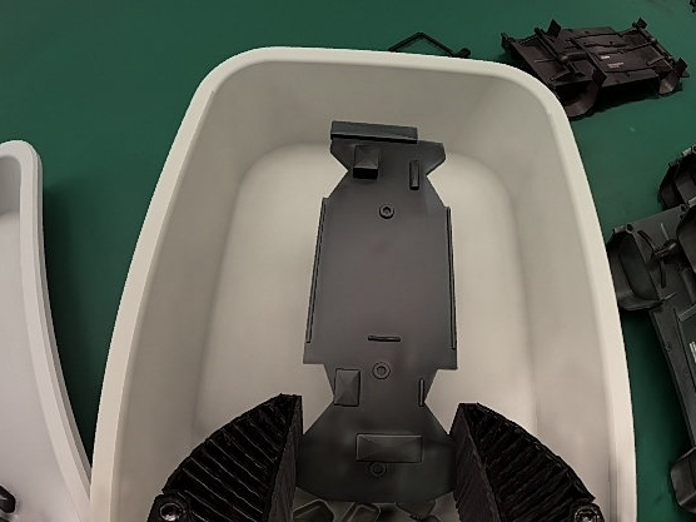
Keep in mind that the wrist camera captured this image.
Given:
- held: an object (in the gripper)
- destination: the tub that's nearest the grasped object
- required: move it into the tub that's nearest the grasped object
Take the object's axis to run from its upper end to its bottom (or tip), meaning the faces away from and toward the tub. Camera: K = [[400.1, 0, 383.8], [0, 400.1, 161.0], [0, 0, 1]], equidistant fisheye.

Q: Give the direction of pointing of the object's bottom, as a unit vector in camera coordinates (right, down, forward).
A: [-0.09, 0.58, 0.81]
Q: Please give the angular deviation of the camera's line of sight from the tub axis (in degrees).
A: 14
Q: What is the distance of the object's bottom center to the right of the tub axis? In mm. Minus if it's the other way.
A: +1
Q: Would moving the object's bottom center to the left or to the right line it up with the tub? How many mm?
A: 1 mm left
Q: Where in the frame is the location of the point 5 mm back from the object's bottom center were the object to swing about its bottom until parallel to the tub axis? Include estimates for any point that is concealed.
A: (384, 288)
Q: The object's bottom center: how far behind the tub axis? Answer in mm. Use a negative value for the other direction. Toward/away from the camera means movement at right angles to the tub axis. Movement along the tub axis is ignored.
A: +7
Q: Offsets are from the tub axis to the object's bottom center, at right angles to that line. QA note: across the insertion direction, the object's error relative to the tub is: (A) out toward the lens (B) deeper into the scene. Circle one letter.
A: B
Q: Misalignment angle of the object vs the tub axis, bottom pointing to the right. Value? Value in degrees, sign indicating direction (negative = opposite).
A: -1
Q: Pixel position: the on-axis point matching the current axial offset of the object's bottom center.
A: (376, 313)
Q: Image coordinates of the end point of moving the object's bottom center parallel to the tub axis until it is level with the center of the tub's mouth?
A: (382, 296)
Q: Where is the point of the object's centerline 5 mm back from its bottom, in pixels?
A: (384, 288)
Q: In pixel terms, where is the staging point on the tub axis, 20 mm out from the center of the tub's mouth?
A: (379, 299)
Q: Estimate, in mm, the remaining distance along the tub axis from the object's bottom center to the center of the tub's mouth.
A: Hard to tell when looking along the axis: probably 0 to 9 mm. A look from the side would help.
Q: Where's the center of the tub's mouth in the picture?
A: (376, 316)
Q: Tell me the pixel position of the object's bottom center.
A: (382, 293)
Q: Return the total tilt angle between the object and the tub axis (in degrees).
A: 1
